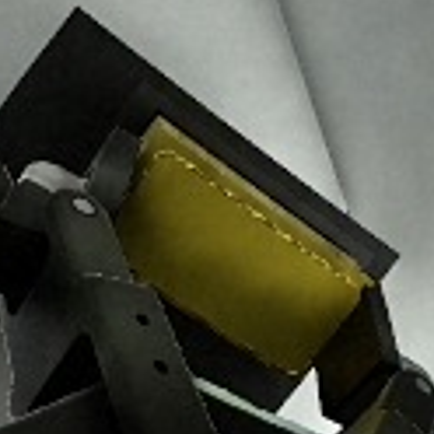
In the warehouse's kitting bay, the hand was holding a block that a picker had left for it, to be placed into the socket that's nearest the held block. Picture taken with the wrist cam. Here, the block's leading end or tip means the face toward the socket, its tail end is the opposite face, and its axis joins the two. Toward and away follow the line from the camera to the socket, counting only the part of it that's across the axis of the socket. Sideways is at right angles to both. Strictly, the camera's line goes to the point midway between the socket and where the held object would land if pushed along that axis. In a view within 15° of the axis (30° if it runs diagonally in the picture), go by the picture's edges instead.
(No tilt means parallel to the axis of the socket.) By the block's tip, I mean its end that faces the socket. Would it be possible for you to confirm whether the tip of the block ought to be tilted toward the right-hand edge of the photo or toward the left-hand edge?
It ought to be tilted toward the left-hand edge.
